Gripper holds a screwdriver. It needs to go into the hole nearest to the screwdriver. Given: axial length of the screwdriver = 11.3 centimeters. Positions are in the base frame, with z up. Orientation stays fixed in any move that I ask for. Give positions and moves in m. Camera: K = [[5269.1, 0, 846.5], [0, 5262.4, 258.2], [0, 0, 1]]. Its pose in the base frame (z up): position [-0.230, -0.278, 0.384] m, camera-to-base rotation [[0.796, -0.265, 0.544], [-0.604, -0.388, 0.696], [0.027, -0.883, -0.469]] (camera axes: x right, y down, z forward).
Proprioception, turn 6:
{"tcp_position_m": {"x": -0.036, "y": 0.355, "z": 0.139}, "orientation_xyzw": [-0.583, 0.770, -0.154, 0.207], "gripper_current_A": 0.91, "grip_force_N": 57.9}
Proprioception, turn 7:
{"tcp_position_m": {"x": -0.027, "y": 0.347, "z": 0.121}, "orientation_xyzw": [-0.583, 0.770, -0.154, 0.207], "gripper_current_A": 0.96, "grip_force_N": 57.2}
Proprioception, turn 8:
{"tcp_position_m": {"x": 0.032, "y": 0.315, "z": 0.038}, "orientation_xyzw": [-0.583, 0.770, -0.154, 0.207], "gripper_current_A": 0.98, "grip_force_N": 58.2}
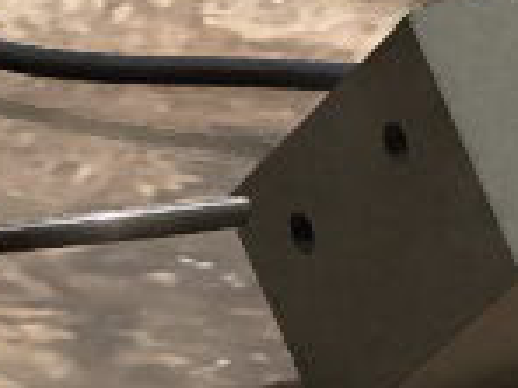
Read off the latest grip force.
58.2 N
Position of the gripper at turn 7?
{"x": -0.027, "y": 0.347, "z": 0.121}
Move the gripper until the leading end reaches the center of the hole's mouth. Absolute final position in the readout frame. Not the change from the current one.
{"x": 0.040, "y": 0.314, "z": 0.033}
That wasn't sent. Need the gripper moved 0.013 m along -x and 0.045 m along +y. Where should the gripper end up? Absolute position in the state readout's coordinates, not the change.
{"x": 0.019, "y": 0.360, "z": 0.038}
